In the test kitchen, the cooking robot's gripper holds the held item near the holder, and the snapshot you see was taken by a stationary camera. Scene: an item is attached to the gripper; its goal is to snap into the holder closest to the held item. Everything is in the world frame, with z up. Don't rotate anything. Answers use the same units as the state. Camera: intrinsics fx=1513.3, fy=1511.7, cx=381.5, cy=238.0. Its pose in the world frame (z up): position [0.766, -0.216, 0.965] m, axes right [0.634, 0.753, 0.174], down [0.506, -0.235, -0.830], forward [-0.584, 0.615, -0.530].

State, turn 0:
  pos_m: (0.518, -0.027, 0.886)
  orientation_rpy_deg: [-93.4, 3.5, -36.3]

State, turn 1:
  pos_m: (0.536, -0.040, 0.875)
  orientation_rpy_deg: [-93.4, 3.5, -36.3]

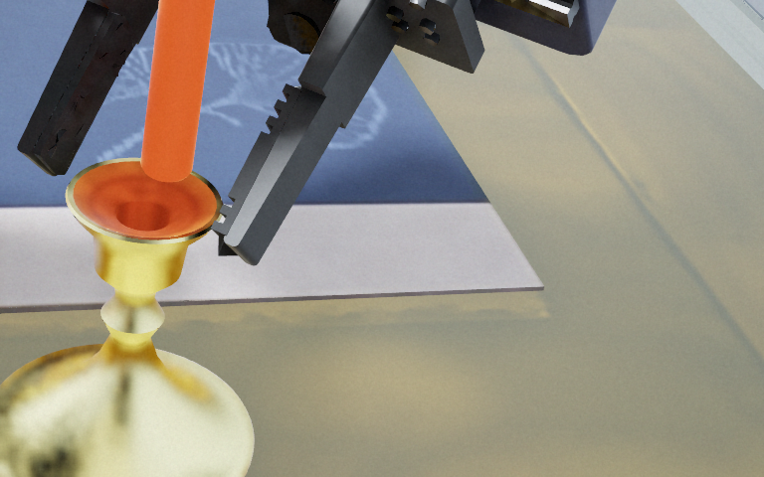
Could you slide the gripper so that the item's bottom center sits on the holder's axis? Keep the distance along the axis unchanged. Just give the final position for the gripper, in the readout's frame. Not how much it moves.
(0.536, -0.045, 0.875)

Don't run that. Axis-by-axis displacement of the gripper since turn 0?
(0.018, -0.013, -0.011)
